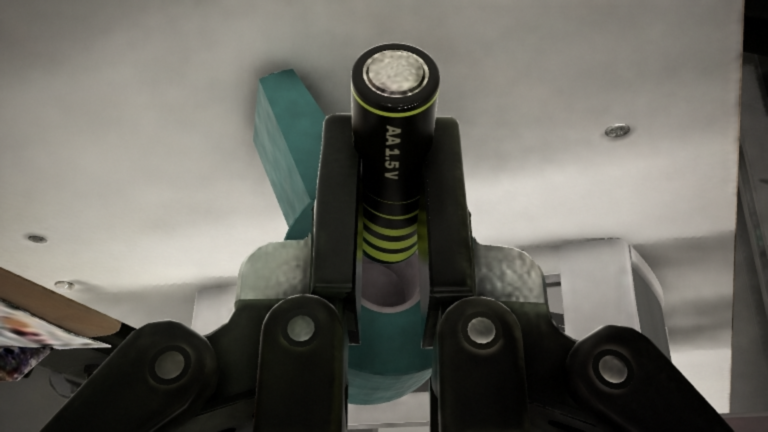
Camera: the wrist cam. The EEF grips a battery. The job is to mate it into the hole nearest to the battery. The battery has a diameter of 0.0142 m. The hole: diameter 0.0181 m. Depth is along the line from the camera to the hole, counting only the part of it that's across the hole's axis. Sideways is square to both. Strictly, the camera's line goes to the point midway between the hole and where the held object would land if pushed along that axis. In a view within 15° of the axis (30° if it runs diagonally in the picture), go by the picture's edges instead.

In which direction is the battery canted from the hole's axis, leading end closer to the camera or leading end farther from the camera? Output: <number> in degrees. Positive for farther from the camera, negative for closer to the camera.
-2.1
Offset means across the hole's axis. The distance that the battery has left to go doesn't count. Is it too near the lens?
Yes
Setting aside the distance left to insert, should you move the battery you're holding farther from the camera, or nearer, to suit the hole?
Farther
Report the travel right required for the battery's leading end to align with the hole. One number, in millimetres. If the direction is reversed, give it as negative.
2.8
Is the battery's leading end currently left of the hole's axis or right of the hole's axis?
left
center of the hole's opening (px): (385,270)
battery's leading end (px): (387,240)
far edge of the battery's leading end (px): (400,217)
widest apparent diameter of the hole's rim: 77 px
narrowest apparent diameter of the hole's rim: 70 px
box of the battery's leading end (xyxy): [356, 214, 418, 267]
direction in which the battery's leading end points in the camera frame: [-0.02, 0.55, 0.83]
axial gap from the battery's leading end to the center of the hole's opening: 16.8 mm
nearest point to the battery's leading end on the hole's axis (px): (401,241)
